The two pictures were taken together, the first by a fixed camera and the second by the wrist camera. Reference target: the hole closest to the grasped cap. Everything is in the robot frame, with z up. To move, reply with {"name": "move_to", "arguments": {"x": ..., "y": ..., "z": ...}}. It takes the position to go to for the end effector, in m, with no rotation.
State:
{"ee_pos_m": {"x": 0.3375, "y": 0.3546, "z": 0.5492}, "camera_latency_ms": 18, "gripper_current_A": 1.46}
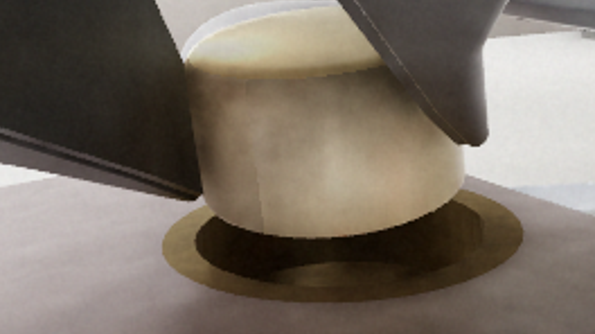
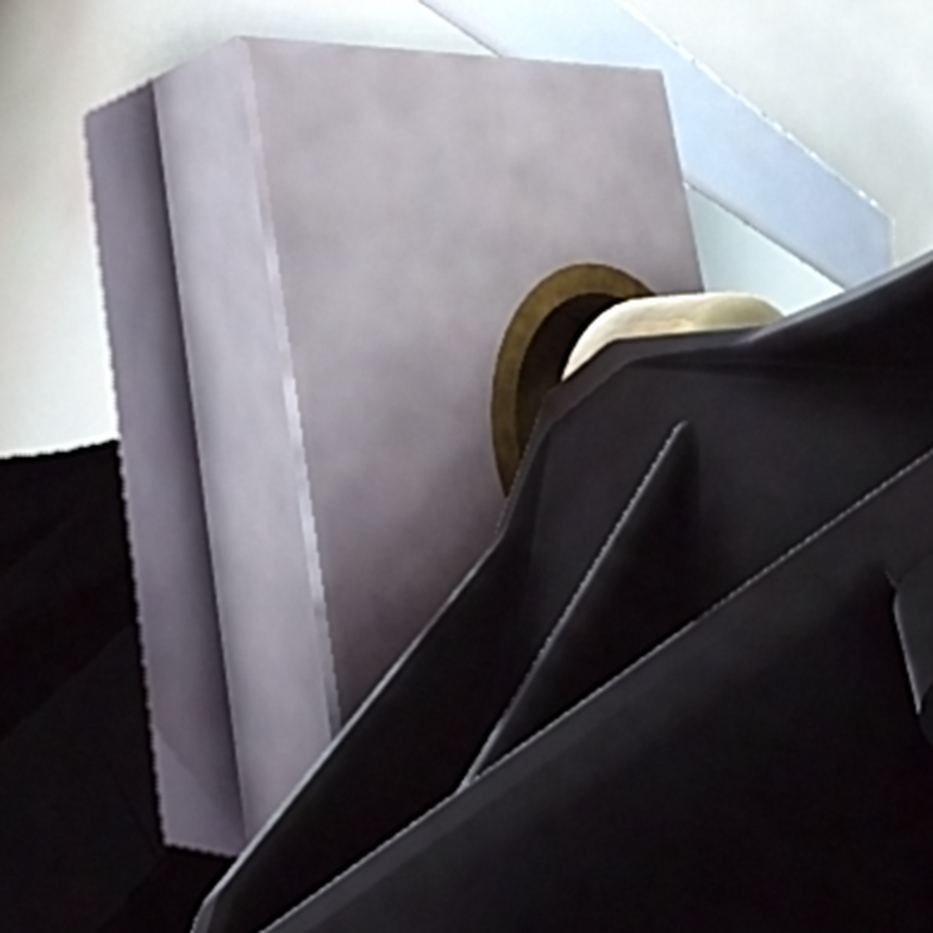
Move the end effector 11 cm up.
{"name": "move_to", "arguments": {"x": 0.3375, "y": 0.3546, "z": 0.6592}}

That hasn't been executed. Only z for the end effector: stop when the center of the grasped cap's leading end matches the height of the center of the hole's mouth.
{"name": "move_to", "arguments": {"x": 0.3375, "y": 0.3546, "z": 0.5430}}
